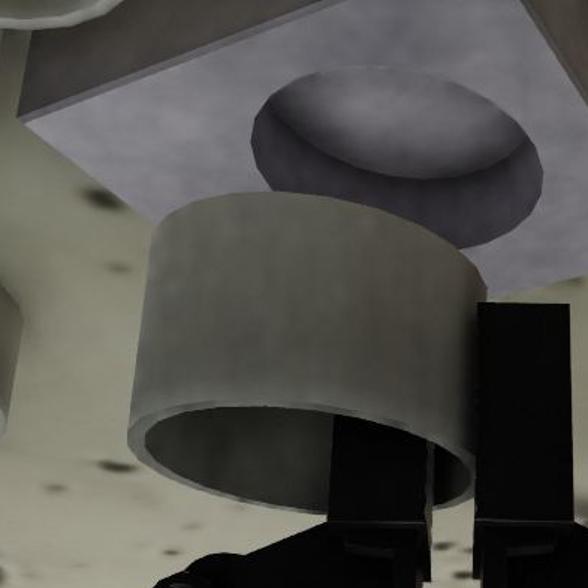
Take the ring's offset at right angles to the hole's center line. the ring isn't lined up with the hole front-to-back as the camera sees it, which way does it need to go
back, away from the camera

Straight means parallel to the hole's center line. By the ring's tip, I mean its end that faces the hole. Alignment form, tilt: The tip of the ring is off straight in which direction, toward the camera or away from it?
The tip is off straight by 5° toward the camera.

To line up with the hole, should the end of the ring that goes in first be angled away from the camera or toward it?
away

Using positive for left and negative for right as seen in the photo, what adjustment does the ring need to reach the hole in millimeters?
-7.3 mm

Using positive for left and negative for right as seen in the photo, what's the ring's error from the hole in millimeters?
+7.3 mm

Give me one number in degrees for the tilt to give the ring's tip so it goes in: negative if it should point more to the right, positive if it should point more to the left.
+2°
